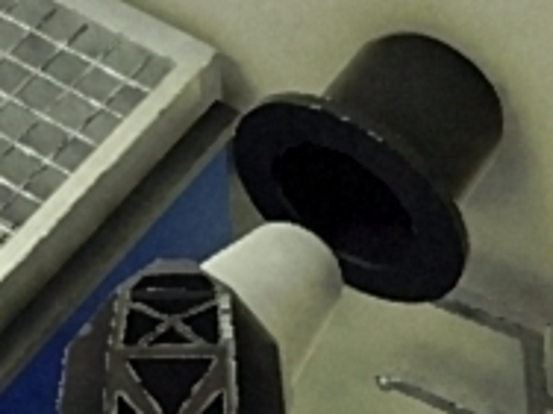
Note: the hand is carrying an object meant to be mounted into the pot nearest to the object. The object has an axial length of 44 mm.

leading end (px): [292, 271]
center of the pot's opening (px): [342, 208]
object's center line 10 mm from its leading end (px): [266, 299]
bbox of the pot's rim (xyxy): [274, 145, 414, 267]
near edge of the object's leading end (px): [321, 238]
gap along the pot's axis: 15.4 mm
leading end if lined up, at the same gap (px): [296, 266]
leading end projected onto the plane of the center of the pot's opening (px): [339, 214]

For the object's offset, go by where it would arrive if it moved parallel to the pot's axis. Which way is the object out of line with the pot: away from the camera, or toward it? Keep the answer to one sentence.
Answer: It is out of line away from the camera.

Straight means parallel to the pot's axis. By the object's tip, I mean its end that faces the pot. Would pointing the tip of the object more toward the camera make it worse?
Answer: No

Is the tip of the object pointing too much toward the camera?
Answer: No
